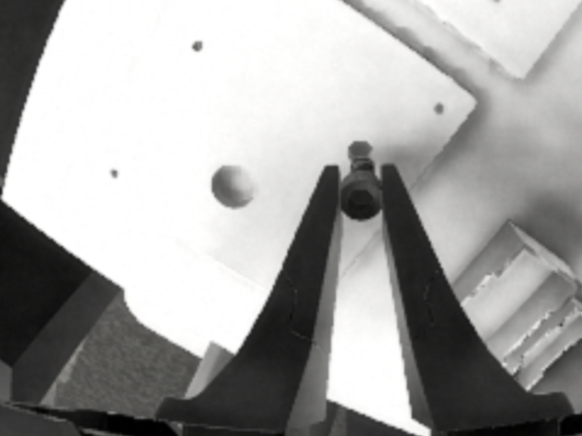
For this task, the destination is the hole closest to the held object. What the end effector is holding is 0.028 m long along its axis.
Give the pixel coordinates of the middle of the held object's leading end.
[362, 166]
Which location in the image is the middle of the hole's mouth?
[360, 152]
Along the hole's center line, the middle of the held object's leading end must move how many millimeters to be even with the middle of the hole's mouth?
Unclear from this far: probably 5 to 22 mm. A closer look would help.
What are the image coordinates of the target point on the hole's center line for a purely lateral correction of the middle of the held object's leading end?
[360, 159]
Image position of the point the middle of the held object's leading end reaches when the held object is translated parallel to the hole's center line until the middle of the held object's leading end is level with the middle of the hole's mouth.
[362, 159]
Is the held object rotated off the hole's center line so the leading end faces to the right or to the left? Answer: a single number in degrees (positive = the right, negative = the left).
1.6
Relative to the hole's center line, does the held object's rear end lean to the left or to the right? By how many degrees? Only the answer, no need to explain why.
Left, 1.6 degrees
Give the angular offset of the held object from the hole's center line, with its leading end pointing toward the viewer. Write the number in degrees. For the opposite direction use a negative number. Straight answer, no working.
2.1
